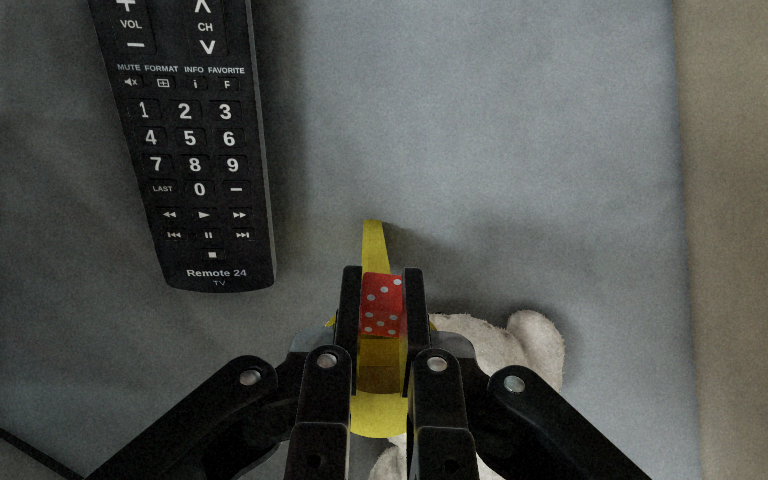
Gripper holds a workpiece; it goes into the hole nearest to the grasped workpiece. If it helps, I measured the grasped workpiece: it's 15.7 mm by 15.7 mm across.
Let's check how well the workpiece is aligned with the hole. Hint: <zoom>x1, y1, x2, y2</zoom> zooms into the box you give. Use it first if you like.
<zoom>320, 260, 460, 400</zoom>
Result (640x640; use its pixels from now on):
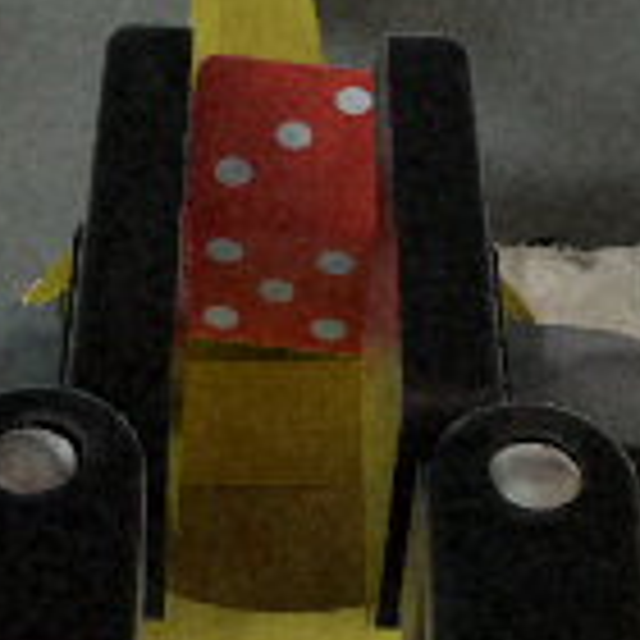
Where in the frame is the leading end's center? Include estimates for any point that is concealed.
(284, 269)
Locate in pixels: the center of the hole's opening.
(279, 377)
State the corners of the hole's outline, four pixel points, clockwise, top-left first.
(146, 283), (397, 281), (425, 481), (148, 485)
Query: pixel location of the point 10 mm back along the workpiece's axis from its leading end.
(290, 185)
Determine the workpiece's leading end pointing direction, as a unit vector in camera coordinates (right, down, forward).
[-0.05, 0.72, 0.69]
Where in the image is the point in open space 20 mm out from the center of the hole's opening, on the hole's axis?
(292, 188)
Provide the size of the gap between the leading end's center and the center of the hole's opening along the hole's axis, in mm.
9.4 mm
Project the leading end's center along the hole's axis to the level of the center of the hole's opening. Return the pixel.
(278, 354)
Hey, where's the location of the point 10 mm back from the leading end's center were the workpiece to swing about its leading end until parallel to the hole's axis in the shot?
(290, 171)
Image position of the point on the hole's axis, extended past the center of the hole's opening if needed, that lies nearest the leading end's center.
(285, 291)
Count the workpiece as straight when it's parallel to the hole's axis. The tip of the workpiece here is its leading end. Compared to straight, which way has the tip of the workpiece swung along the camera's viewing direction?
Away from the camera
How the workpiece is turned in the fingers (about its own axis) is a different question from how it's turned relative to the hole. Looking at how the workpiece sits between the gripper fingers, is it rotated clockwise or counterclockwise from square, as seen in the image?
Clockwise
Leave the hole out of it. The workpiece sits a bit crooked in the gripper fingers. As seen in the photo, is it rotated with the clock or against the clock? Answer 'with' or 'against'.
with
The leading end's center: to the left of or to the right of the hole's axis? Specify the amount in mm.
left, 0.2 mm
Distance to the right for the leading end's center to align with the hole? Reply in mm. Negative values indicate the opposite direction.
0.2
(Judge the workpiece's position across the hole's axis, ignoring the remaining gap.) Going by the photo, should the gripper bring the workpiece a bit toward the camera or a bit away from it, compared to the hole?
A bit toward the camera, 2.3 mm.
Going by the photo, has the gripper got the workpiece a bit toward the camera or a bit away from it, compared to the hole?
A bit away from the camera, 2.3 mm.
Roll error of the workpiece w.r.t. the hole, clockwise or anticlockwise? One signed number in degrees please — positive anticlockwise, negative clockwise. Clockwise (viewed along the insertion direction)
-9
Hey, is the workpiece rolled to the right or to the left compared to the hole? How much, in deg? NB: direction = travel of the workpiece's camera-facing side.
left, 9 degrees
